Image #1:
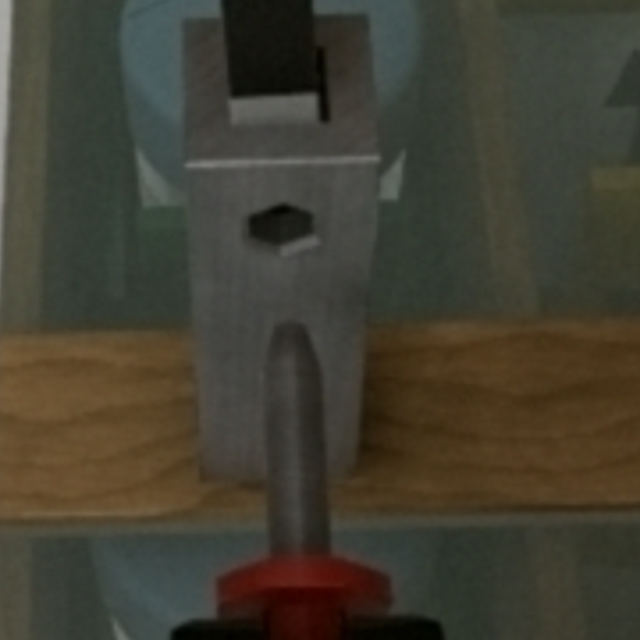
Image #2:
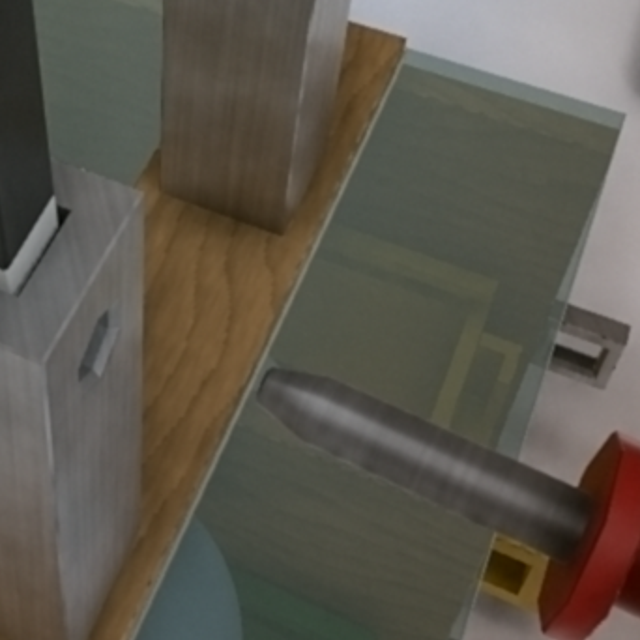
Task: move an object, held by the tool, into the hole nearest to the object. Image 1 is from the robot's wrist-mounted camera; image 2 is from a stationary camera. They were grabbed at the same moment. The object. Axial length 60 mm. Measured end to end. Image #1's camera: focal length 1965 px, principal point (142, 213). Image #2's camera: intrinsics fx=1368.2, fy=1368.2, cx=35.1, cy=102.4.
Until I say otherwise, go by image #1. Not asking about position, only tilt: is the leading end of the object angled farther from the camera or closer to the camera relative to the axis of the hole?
closer

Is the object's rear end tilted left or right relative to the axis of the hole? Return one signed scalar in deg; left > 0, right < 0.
0

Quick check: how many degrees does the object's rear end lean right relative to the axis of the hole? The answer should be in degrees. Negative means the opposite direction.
0

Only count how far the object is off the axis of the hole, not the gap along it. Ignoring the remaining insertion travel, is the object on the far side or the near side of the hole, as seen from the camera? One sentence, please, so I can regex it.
It is on the near side.

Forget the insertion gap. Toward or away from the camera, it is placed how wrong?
Too much toward the camera

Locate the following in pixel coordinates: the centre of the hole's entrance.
(281, 230)

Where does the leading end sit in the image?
(289, 327)

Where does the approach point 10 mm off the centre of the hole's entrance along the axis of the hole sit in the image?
(285, 309)

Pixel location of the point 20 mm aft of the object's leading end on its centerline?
(298, 516)

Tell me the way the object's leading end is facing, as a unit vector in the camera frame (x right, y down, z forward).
[0.00, -0.86, 0.51]

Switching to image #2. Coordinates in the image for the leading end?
(261, 383)

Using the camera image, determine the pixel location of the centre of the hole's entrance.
(98, 348)

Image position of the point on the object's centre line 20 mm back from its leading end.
(491, 489)

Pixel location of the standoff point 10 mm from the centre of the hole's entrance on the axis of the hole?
(199, 390)

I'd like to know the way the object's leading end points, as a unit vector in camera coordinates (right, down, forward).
[-0.89, -0.37, 0.28]

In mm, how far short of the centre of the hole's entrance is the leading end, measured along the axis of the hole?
15 mm

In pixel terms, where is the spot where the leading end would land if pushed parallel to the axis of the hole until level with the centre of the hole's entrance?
(97, 317)

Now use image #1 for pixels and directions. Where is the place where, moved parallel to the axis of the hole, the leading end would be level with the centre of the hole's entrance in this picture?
(282, 202)

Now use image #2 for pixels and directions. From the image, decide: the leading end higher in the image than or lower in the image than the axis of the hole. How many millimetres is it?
3 mm higher

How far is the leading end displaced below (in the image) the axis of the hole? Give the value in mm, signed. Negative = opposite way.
-3
